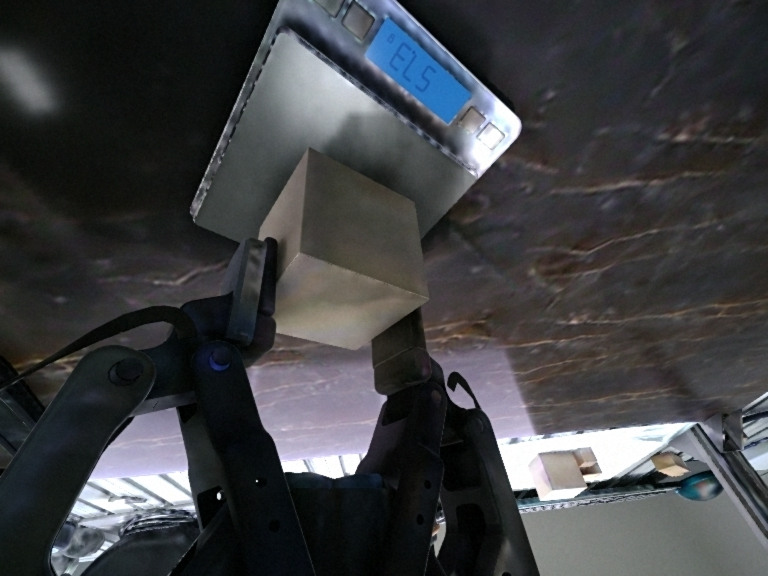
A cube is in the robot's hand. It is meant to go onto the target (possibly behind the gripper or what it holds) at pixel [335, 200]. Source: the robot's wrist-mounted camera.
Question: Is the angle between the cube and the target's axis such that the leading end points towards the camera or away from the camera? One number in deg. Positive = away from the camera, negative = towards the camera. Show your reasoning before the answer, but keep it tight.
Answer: Leading end at [335, 214]
50 mm back along its center line: [333, 313]
If it were straight, that would be at [335, 297]
The difference has a component of 17.4 px away from the camera
At about 1.87 px/mm, that's 17.4 / 1.87 = 9.3 mm
Its tail end leans asin(9.3 / 50) = 11° that way, so its leading end points towards the camera
So: -11
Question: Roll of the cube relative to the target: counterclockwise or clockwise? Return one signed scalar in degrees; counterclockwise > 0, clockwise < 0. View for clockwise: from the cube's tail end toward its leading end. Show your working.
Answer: Across its leading end, its midline runs from [281, 191] to [381, 235]
Matched to the target, that would run from [282, 189] to [380, 236]
So it's rolled about 2° counterclockwise
So: 2
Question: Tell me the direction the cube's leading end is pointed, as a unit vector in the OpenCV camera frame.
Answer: [-0.06, -0.83, 0.55]
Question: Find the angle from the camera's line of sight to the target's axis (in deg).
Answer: 32
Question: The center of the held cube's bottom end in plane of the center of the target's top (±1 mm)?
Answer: no
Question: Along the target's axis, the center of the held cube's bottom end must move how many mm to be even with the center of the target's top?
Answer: 11.5 mm
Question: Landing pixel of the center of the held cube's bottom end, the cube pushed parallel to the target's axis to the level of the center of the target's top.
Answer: [335, 200]
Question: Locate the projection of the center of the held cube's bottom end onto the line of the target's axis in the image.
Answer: [335, 214]
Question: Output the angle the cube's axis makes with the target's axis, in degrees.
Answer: 11
